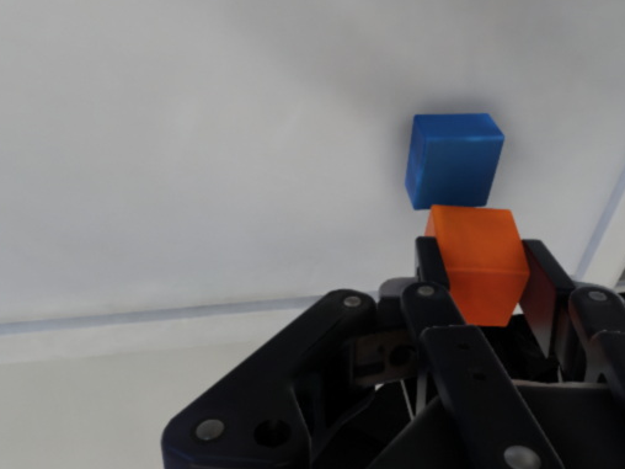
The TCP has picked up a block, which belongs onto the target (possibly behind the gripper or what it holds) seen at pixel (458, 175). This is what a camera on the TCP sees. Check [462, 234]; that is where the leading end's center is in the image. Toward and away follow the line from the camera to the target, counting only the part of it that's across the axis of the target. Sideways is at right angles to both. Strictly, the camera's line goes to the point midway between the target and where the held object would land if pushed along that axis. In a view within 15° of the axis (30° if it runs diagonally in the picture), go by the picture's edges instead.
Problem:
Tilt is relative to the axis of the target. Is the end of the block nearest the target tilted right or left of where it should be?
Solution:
right
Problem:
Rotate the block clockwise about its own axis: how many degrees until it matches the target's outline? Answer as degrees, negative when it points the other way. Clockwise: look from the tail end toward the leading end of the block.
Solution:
-1.0
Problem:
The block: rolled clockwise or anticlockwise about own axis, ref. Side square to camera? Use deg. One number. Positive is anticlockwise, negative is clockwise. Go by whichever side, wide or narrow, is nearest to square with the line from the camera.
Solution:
-20.9
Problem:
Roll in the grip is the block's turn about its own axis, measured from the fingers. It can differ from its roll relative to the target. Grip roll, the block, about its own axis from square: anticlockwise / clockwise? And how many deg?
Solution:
5.5° clockwise
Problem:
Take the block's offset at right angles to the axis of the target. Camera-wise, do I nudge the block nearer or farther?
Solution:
nearer
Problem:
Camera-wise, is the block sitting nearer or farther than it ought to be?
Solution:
farther
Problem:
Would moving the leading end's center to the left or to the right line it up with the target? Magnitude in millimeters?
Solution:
8.5 mm right
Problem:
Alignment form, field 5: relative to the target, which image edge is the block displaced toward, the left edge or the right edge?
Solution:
Left edge
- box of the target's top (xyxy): [413, 135, 507, 212]
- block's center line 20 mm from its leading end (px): [471, 276]
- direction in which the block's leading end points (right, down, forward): [0.01, -0.66, 0.76]
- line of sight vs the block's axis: 46.9°
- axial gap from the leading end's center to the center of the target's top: 11.1 mm
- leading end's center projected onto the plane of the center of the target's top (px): [453, 215]
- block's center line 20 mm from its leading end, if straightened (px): [481, 274]
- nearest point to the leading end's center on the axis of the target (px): [468, 194]
